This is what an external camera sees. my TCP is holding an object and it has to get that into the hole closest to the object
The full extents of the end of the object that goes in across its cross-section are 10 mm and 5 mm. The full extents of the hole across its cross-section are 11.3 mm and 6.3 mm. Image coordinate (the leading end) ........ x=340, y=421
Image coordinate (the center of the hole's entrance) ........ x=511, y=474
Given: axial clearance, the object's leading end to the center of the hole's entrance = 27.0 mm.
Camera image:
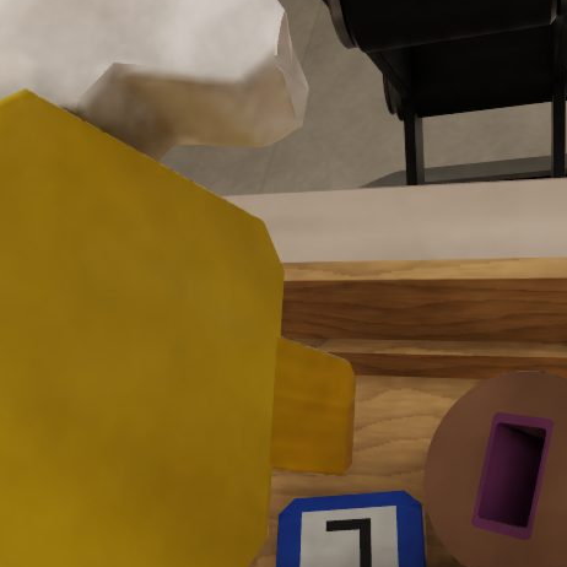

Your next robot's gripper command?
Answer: Tilt the object's back end 2° up in the image and 12° away from the camera, pivoting on its leading end. Turn it 9° clockwise, as seen from its back end. Shift the object 2.1 mm towards the camera. Then guide it straight in.
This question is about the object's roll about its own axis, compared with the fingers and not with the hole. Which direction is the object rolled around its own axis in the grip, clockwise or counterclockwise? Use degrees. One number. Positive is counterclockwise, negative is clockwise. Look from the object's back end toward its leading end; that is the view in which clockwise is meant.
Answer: +10
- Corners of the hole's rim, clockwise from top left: x=497, y=422, x=547, y=428, x=526, y=529, x=477, y=517
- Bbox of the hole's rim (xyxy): [477, 422, 547, 529]
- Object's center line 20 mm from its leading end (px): x=189, y=388
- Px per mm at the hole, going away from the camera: 8.0
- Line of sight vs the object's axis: 32°
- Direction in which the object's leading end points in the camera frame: [0.57, 0.14, 0.81]
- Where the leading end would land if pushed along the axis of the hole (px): x=495, y=468
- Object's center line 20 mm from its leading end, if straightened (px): x=155, y=365
